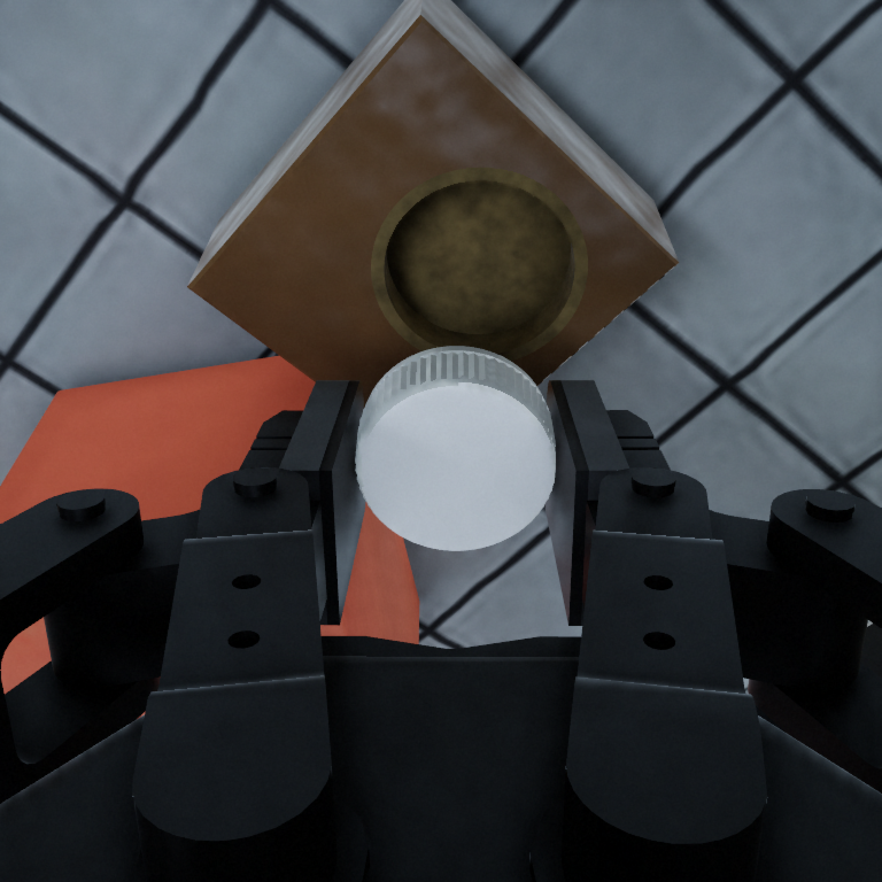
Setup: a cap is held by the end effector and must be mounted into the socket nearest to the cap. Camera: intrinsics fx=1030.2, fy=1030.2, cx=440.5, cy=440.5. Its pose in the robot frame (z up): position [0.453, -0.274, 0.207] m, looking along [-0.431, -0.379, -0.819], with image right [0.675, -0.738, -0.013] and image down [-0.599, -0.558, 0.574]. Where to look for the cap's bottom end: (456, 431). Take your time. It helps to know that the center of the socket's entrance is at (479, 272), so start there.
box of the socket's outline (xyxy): [384, 181, 574, 354]
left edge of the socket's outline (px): (384, 274)
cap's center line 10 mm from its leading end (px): (456, 464)
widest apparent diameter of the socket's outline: 191 px
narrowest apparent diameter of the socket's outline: 173 px
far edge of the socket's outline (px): (479, 355)
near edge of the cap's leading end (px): (453, 344)
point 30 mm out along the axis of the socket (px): (483, 368)
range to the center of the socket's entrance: 16.9 cm
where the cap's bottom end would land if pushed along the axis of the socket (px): (456, 361)
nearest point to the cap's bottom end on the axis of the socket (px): (481, 336)
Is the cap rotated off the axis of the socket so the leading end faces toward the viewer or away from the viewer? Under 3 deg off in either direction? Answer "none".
away
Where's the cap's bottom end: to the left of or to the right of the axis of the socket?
left
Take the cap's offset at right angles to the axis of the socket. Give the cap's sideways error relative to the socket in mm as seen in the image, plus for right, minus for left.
-4.1 mm
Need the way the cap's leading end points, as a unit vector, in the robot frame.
[-0.08, -0.07, -0.99]
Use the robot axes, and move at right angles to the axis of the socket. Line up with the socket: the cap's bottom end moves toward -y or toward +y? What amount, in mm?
8.6 mm +y
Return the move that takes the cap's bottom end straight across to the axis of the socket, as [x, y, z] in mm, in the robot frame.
[14.8, 8.6, 0.0]
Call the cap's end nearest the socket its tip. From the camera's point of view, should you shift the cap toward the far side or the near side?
The near side
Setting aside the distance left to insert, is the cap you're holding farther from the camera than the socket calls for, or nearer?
Farther
